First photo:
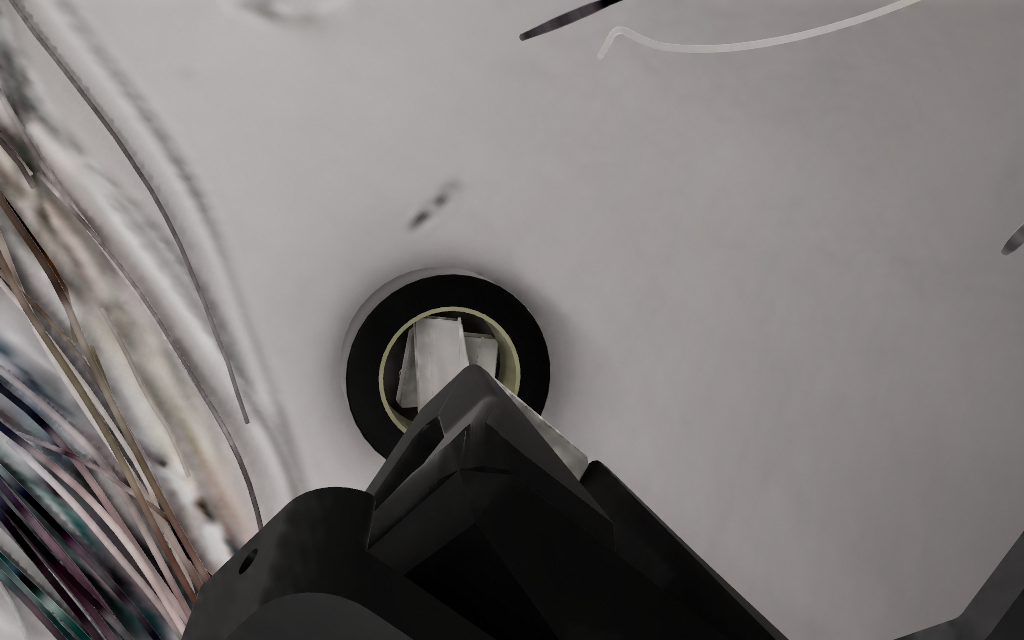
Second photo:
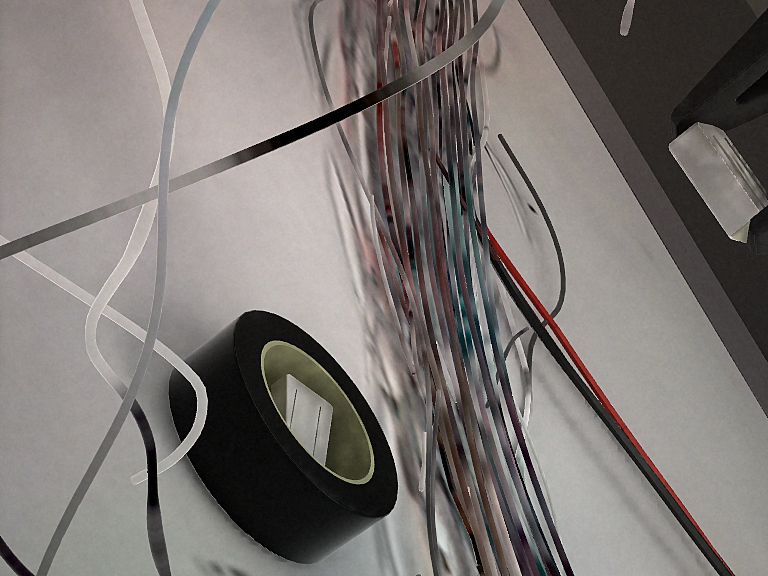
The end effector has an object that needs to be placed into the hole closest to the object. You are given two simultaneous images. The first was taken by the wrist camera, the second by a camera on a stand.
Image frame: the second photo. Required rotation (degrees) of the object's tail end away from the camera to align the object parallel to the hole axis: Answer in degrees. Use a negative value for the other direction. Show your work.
Leading end at (710, 194)
10 mm back along its center line: (746, 165)
If it were straight, that would be at (747, 167)
The difference has a component of 0.3 px farther from the camera
At about 0.91 px/mm, that's 0.3 / 0.91 = 0.3 mm
Its tail end leans asin(0.3 / 10) = 2° that way, so its leading end points closer to the camera
So: -2
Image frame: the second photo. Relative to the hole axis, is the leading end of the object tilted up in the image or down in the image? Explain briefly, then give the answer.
Leading end at (710, 194)
10 mm back along its center line: (746, 165)
If it were straight, that would be at (747, 167)
The difference has a component of 2.2 px up in the image
At about 4.71 px/mm, that's 2.2 / 4.71 = 0.5 mm
Its tail end leans asin(0.5 / 10) = 3° that way, so its leading end points down in the image
So: down
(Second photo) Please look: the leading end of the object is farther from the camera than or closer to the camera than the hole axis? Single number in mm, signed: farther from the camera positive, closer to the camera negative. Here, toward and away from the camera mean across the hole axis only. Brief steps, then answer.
The second photo: leading end at (710, 194), hole at (318, 411)
The first photo: leading end at (498, 452), hole at (450, 377)
Let g be the gap along the axis, d the offset away from the second photo's camera, and s the offset downward in the second photo
s ≈ 11.7 mm
In the second photo it looks 95.0 mm out along the axis: 0.92 g + 0.39 d = 95.0
In the first photo it looks -2.5 mm across the axis (right is positive): -0.87 d - 0.5 s = -2.5
Solving: g = 104.9 mm, d = -3.9 mm
So: -3.9
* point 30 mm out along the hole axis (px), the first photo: (471, 401)
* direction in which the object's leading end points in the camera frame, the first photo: [-0.26, -0.19, 0.95]
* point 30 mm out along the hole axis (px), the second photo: (417, 339)
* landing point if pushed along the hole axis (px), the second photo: (343, 456)
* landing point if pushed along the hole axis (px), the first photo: (415, 352)
